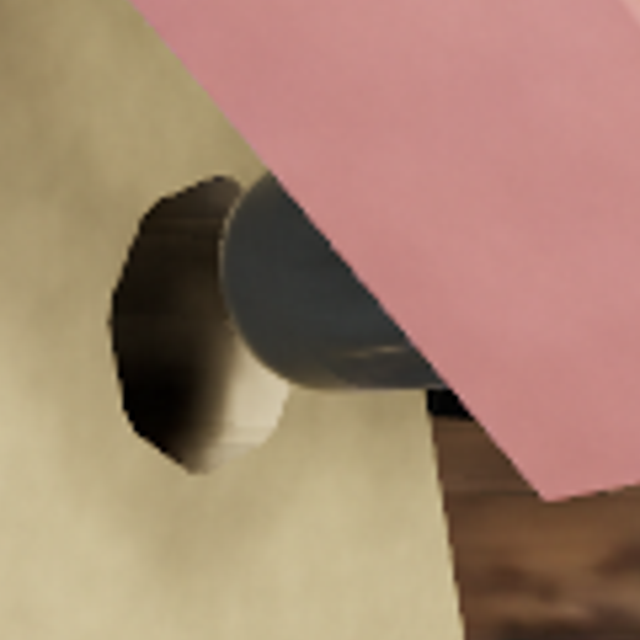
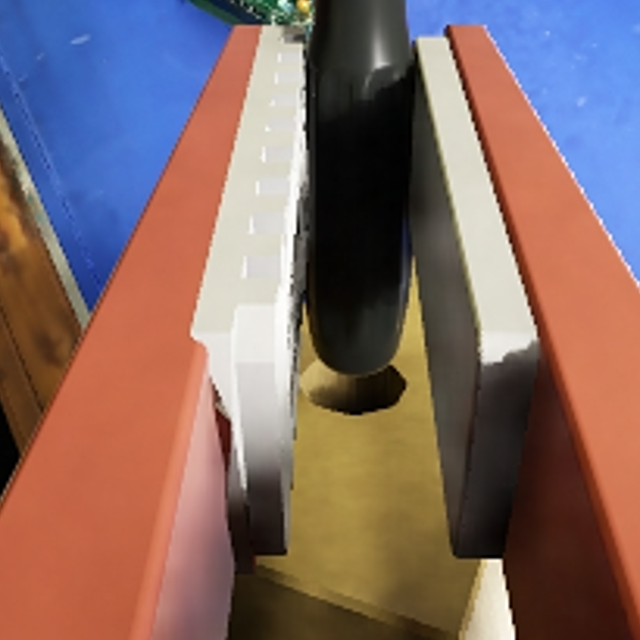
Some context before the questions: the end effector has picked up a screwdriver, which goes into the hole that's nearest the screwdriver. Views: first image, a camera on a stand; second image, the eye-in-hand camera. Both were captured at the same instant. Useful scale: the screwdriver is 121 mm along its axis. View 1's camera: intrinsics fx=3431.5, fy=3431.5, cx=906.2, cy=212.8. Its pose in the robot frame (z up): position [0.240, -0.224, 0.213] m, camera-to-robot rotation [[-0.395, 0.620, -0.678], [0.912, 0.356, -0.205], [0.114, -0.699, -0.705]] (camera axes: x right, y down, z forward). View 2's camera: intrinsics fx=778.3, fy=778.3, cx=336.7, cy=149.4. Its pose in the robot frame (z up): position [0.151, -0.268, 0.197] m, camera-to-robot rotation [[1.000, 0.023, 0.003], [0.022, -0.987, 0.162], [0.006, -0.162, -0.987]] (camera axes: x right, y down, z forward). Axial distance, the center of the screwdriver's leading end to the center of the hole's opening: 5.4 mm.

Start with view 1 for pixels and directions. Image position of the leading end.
(284, 283)
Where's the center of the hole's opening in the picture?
(211, 324)
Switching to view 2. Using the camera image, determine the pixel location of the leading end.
(355, 353)
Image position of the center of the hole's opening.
(352, 382)
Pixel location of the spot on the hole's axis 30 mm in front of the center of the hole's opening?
(360, 139)
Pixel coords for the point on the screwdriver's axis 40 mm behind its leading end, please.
(360, 18)
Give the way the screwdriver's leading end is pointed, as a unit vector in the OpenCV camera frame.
[0.00, 0.87, 0.49]
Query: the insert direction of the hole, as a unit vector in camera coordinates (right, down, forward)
[-0.02, 0.96, 0.28]
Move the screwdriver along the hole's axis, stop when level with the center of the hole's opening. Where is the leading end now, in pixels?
(354, 395)
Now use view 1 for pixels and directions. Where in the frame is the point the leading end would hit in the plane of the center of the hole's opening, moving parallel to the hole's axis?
(185, 279)
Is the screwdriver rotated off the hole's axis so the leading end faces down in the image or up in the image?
Down
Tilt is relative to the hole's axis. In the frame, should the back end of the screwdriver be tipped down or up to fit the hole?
down
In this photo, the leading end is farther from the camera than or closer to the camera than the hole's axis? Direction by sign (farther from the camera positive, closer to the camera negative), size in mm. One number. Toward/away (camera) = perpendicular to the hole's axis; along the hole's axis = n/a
-2
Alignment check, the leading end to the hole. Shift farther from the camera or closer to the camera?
Farther
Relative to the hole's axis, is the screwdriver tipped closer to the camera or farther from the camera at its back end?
Closer
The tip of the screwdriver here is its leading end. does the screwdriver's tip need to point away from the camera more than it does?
no
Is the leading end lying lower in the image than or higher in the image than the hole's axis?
Higher
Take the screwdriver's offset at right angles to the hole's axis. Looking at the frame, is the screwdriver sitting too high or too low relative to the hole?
Too high
